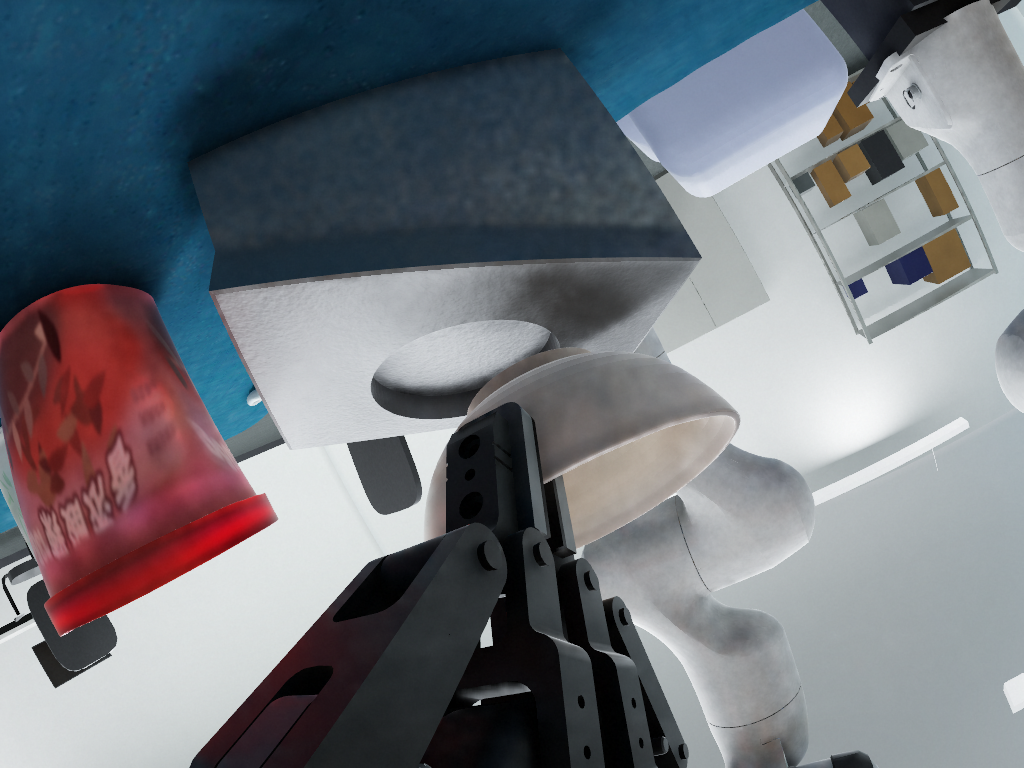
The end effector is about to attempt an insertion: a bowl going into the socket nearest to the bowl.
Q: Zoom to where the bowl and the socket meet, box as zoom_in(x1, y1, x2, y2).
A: zoom_in(300, 120, 770, 590)
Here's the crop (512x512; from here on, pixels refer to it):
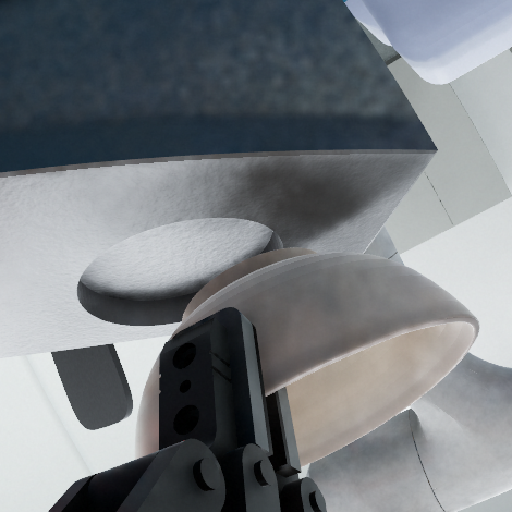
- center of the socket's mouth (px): (181, 279)
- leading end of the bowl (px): (255, 298)
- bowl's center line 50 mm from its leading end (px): (317, 420)
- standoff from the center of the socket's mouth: 17.4 mm
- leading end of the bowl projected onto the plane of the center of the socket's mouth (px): (242, 258)

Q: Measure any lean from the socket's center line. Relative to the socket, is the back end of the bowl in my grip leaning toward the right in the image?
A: Yes

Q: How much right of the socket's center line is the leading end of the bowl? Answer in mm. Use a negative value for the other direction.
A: 24.4

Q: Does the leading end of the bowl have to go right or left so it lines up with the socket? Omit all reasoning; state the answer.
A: left

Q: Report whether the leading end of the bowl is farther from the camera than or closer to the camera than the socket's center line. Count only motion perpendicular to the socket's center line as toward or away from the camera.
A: closer

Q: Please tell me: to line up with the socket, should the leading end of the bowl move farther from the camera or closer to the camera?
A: farther

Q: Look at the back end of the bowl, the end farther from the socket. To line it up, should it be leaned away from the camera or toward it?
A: Away

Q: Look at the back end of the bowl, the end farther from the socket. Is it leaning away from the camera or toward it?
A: Toward it
